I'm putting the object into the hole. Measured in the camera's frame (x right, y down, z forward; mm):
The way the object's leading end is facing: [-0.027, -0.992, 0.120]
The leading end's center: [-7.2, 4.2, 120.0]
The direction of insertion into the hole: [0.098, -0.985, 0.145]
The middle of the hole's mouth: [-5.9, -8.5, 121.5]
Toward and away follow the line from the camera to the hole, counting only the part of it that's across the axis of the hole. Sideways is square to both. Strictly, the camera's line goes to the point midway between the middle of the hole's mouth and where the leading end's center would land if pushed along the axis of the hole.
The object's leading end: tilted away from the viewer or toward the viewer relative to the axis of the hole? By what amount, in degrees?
toward, 1.0°
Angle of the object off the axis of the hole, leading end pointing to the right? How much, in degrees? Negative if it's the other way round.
-7.2
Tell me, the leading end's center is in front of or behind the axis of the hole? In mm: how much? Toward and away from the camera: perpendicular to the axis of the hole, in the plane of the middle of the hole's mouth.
behind, 0.4 mm
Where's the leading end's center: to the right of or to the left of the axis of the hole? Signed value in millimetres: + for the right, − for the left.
0.0
